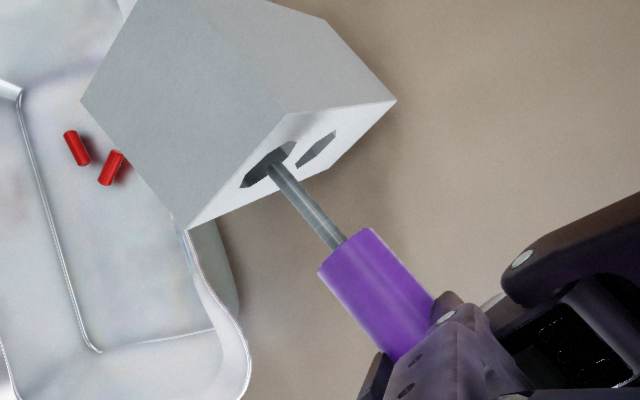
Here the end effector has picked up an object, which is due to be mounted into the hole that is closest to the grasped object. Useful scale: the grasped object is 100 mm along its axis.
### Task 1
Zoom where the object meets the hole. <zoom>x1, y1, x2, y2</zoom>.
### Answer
<zoom>150, 90, 450, 390</zoom>
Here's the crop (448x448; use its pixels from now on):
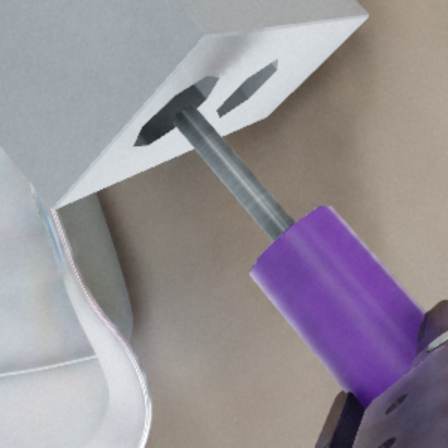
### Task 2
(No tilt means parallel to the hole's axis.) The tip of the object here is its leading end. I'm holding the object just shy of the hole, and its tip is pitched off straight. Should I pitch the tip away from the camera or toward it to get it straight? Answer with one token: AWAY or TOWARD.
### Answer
TOWARD
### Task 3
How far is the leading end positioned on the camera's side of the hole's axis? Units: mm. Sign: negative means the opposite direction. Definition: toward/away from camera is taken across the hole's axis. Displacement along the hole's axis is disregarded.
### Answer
0.4
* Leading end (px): [182, 113]
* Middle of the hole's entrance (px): [176, 112]
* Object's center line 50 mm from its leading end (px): [336, 293]
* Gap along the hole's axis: 1.1 mm
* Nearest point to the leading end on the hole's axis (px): [180, 116]
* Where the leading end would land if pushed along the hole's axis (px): [179, 109]
